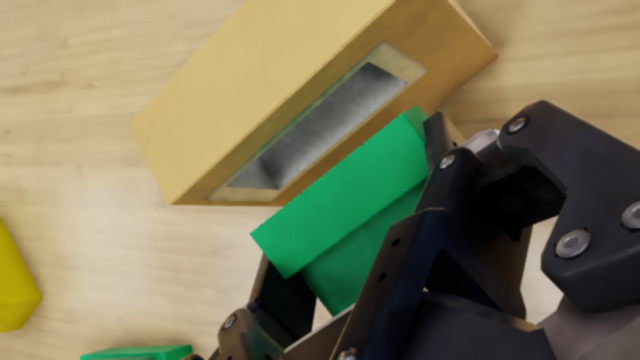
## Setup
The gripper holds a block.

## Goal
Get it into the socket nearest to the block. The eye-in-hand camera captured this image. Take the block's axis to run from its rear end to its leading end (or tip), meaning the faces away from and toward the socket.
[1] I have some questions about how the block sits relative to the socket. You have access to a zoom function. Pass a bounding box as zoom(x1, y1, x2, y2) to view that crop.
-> zoom(140, 0, 460, 320)
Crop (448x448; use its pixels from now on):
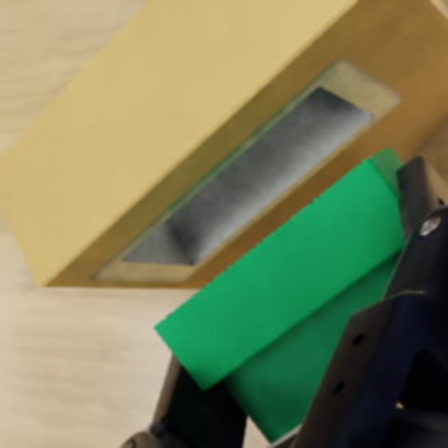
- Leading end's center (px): x=272, y=235
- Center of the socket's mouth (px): x=248, y=188
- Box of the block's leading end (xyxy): [151, 145, 389, 328]
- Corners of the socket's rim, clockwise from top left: x=118, y=261, x=319, y=85, x=375, y=115, x=194, y=266
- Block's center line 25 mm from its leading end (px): x=338, y=320
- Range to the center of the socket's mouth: 19.3 cm
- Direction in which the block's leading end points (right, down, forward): [-0.61, -0.79, 0.03]
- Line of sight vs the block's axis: 88.4°
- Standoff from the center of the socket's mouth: 14.5 mm
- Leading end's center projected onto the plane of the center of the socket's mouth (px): x=242, y=186

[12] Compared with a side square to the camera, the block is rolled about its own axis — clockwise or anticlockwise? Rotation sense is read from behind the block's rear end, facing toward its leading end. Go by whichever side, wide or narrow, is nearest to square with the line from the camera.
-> Anticlockwise

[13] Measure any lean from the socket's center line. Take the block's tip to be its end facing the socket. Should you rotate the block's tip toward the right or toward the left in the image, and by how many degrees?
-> Toward the right, 6.3°

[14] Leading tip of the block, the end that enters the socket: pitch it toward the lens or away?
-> Away

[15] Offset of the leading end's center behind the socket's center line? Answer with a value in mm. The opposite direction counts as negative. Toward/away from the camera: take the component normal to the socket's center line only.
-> -2.5

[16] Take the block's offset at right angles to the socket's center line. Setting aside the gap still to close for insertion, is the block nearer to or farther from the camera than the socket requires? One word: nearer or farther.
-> nearer
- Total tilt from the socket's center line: 18.7°
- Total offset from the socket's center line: 2.7 mm
